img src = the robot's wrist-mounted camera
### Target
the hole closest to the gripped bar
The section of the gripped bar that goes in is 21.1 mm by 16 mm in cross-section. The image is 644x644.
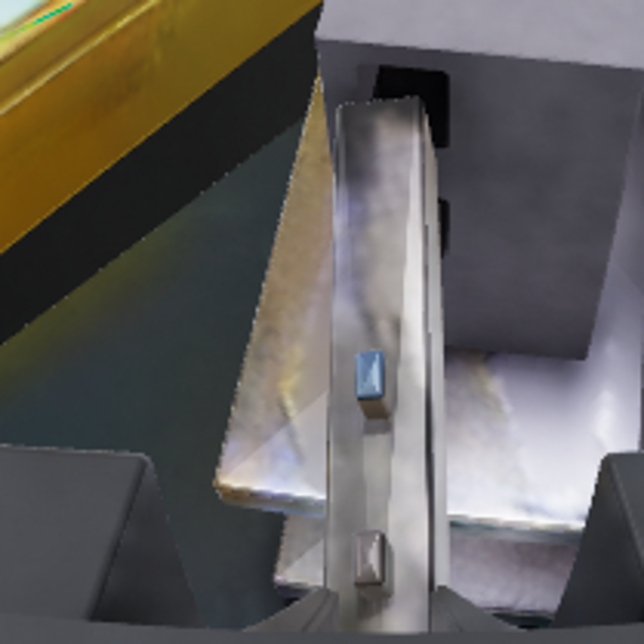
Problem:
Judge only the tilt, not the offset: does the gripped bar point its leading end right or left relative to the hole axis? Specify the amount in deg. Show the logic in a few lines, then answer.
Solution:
Leading end at (387, 132)
50 mm back along its center line: (389, 371)
If it were straight, that would be at (335, 363)
The difference has a component of 53.8 px right
At about 6.12 px/mm, that's 53.8 / 6.12 = 8.8 mm
Its tail end leans asin(8.8 / 50) = 10° that way, so its leading end points left
Answer: Left, 10°
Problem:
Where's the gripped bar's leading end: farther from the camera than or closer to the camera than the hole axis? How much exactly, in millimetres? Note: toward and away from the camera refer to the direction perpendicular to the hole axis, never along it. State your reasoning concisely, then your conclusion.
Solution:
Leading end at (387, 132), hole at (404, 107)
Gap along the axis ≈ 6.4 mm
Pushed straight in, it lands at (393, 107)
Its miss has a component of 2.1 px farther from the camera
Scale that way ≈ 3.36 px/mm
Offset = 2.1 / 3.36 = 0.6 mm
Answer: Farther, 0.6 mm
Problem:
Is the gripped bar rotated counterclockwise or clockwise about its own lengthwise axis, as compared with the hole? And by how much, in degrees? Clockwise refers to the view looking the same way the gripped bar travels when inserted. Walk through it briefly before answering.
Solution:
Across its leading end, its midline runs from (346, 136) to (429, 127)
Matched to the hole, that would run from (345, 133) to (429, 131)
So it's rolled about 7° counterclockwise
Answer: Counterclockwise, 7°
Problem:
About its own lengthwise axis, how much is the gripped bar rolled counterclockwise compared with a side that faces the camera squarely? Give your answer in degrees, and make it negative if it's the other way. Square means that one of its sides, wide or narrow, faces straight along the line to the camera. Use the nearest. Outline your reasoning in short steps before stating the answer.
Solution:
Across its leading end, its midline runs from (346, 136) to (429, 127)
Square to the camera, that would run from (345, 132) to (429, 132)
So it's rolled about 9° counterclockwise
Answer: 9
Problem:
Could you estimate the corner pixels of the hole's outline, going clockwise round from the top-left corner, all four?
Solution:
(355, 62), (449, 71), (449, 149), (362, 140)
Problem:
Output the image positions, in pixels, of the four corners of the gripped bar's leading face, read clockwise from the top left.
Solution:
(335, 102), (421, 92), (436, 160), (356, 169)
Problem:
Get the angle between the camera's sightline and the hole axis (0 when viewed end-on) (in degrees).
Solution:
49°
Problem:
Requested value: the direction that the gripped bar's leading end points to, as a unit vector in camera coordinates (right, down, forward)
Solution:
[0.00, -0.76, 0.64]
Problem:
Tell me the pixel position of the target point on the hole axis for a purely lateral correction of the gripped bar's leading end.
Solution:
(398, 132)
